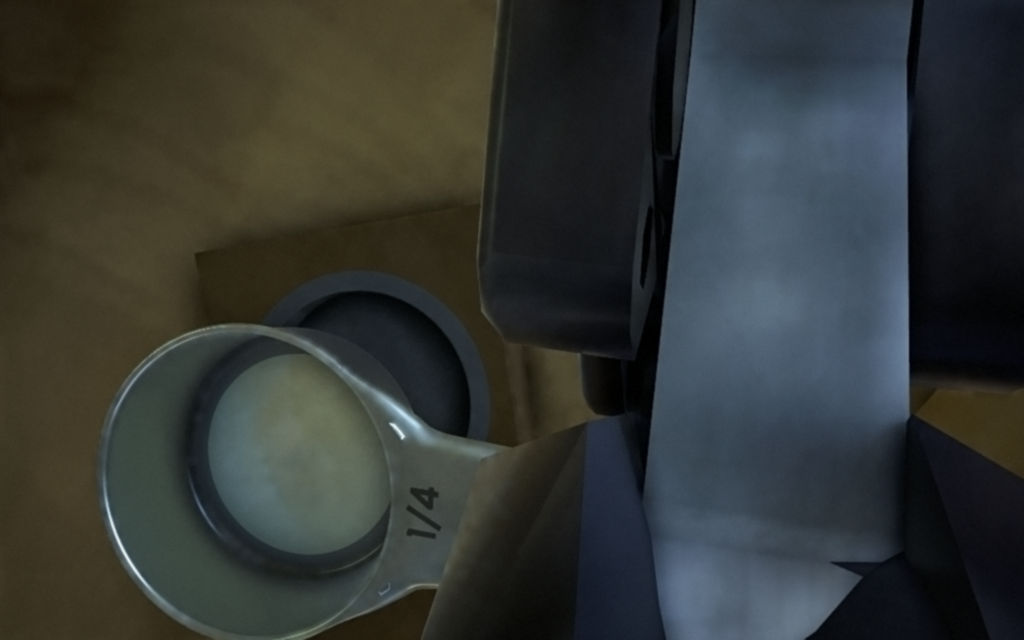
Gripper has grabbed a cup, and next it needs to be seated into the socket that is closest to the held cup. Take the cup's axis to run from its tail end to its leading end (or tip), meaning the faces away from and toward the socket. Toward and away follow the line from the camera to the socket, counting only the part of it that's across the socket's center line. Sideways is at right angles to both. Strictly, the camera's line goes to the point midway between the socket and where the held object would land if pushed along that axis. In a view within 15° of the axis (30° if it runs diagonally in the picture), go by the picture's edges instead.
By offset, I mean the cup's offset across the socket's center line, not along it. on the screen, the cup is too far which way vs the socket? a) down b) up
a
